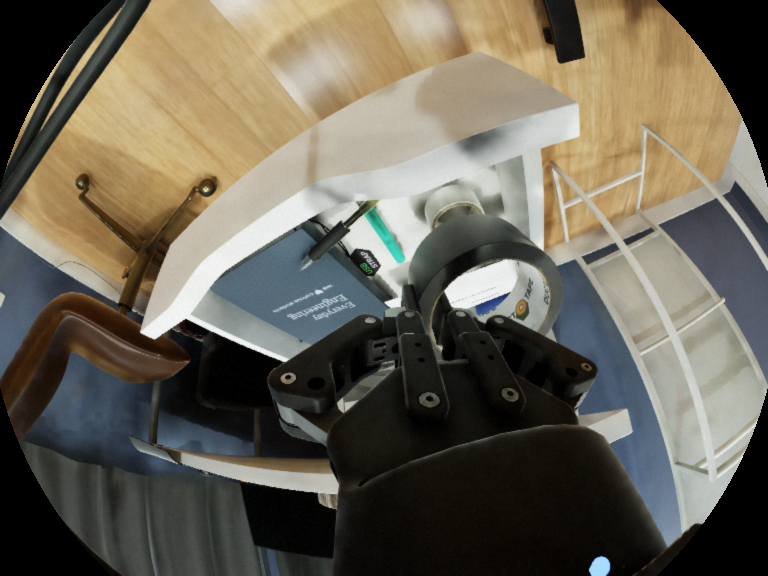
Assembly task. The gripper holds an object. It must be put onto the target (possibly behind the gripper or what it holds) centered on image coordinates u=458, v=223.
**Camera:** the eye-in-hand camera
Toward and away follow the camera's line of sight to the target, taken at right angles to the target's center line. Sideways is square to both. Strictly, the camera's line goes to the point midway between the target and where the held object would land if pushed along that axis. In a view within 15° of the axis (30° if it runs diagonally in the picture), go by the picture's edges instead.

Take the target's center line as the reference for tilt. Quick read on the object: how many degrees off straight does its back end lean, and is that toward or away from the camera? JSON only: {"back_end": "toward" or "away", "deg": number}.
{"back_end": "toward", "deg": 24}

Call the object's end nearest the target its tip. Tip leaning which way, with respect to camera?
Away from the camera.

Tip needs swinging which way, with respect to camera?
Toward the camera.

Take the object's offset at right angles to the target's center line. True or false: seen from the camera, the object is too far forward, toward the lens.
False

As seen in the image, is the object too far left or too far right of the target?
Too far left

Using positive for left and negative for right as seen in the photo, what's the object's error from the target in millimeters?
+4.4 mm
